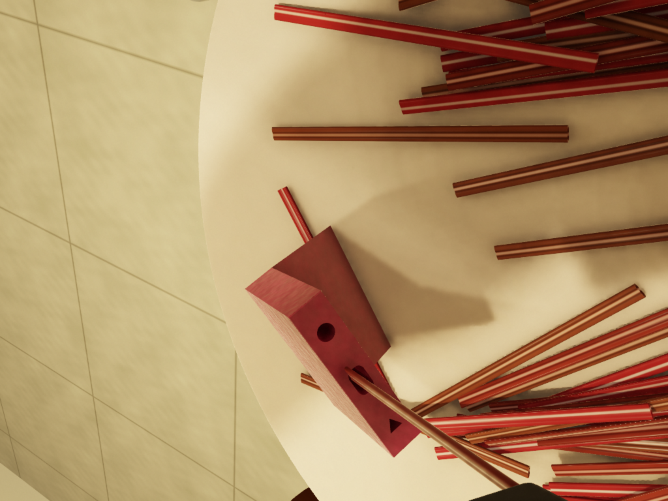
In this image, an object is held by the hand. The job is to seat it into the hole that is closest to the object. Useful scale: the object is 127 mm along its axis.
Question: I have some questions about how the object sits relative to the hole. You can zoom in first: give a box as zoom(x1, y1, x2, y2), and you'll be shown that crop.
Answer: zoom(290, 310, 400, 420)
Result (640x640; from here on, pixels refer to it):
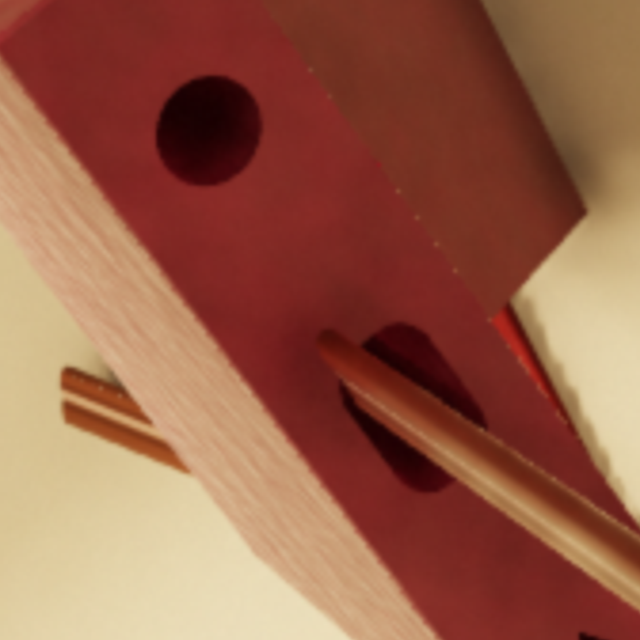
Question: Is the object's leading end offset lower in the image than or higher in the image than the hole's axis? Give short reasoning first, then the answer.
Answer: Leading end at [351, 371], hole at [413, 408]
Gap along the axis ≈ 1.0 mm
Pushed straight in, it lands at [344, 366]
Its miss has a component of 50.6 px toward the top of the picture
Scale that way ≈ 16.8 px/mm
Offset = 50.6 / 16.8 = 3.0 mm
So: higher
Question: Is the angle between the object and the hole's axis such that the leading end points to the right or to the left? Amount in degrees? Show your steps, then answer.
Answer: Leading end at [351, 371]
30 mm back along its center line: [543, 506]
If it were straight, that would be at [592, 541]
The difference has a component of 48.4 px to the left
At about 18.31 px/mm, that's 48.4 / 18.31 = 2.6 mm
Its rear end leans asin(2.6 / 30) = 5° that way, so its leading end points to the right
So: 5° right
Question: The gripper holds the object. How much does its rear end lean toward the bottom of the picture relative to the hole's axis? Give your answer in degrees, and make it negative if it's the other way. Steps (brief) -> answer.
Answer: Leading end at [351, 371]
30 mm back along its center line: [543, 506]
If it were straight, that would be at [592, 541]
The difference has a component of 41.3 px toward the top of the picture
At about 19.42 px/mm, that's 41.3 / 19.42 = 2.1 mm
Its rear end leans asin(2.1 / 30) = 4° that way, so its leading end points toward the bottom of the picture
So: -4
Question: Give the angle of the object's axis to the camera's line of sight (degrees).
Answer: 22
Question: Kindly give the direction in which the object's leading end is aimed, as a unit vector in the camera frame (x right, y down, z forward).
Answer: [-0.29, -0.04, 0.96]
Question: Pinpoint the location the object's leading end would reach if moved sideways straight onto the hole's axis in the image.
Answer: [421, 413]
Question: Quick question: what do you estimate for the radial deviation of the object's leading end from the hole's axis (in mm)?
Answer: 5.3
